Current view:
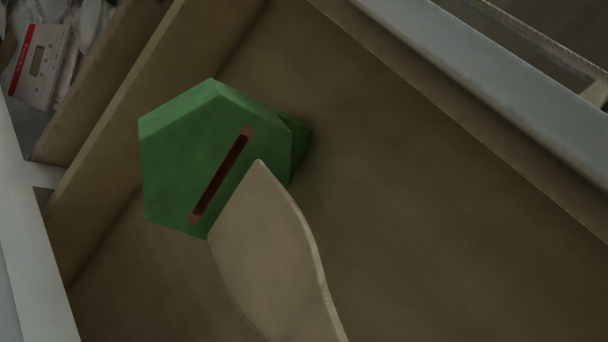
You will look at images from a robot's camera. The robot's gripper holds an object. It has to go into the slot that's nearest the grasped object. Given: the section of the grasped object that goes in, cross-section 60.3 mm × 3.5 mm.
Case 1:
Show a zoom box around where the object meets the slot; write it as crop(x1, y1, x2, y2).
crop(50, 62, 330, 342)
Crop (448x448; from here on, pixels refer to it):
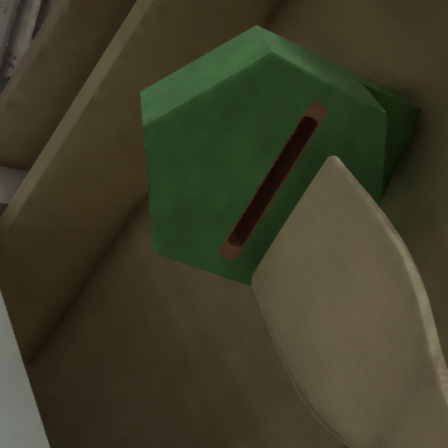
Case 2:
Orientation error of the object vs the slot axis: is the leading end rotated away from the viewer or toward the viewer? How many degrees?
Toward, 6°
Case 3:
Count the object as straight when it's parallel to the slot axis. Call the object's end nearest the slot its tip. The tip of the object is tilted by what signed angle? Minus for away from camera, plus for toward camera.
+6°
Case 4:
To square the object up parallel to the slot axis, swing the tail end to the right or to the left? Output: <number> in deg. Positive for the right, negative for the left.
-5
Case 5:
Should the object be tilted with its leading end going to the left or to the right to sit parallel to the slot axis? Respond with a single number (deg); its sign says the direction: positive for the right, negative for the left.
+5
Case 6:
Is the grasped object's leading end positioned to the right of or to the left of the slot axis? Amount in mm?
Right, 1.8 mm
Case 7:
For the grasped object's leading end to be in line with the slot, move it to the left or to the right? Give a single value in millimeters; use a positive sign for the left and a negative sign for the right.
+1.8
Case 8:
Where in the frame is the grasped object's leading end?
x=290, y=217
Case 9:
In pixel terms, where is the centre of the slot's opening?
x=272, y=183
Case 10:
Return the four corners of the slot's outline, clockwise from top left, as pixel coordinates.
x=305, y=114, x=319, y=121, x=240, y=248, x=225, y=242
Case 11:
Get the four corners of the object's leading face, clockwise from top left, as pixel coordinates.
x=325, y=155, x=332, y=158, x=257, y=275, x=250, y=274
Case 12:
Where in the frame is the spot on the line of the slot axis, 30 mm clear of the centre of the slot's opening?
x=286, y=219
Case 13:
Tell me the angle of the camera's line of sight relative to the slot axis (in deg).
29°
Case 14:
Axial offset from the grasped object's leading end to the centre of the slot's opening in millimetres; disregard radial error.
30.4 mm
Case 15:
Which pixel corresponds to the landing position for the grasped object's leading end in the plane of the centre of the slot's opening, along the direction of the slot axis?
x=275, y=180
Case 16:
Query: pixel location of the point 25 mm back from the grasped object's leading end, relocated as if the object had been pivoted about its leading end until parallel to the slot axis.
x=305, y=252
